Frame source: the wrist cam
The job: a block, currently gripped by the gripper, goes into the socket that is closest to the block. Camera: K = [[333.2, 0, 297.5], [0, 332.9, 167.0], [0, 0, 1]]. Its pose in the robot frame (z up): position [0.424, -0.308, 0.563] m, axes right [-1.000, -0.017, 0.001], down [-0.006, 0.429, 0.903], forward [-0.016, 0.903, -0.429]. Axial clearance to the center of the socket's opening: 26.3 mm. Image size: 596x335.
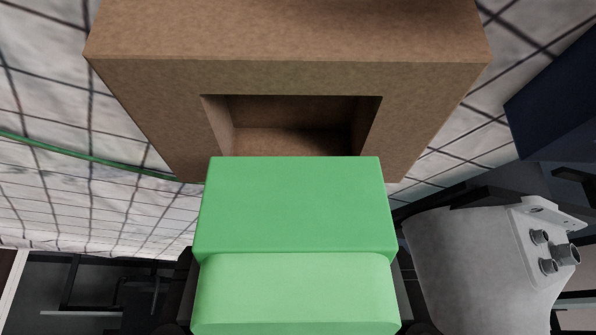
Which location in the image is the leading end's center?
(294, 202)
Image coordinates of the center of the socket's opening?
(291, 141)
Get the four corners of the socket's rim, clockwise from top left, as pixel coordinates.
(198, 94), (383, 95), (353, 172), (229, 171)
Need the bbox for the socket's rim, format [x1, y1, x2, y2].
[198, 94, 383, 172]
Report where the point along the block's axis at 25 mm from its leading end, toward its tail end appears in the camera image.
(294, 255)
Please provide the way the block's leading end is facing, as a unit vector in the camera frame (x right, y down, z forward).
[-0.01, -0.77, 0.63]
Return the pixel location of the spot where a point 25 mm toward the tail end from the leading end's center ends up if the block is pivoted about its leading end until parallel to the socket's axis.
(294, 260)
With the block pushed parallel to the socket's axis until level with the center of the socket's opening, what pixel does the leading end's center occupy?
(294, 149)
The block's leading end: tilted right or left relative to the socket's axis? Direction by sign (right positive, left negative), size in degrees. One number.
-1
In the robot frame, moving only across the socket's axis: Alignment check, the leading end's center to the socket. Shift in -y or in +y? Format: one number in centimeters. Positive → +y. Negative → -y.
-0.81
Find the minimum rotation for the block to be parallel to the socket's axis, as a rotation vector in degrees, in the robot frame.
[-14, 1, 0]
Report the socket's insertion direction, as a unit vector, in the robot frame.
[0.00, 0.00, -1.00]
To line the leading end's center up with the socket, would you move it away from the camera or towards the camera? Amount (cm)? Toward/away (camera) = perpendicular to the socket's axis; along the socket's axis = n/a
0.81 cm towards
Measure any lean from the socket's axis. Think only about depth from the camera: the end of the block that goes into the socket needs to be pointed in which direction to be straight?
Toward the camera
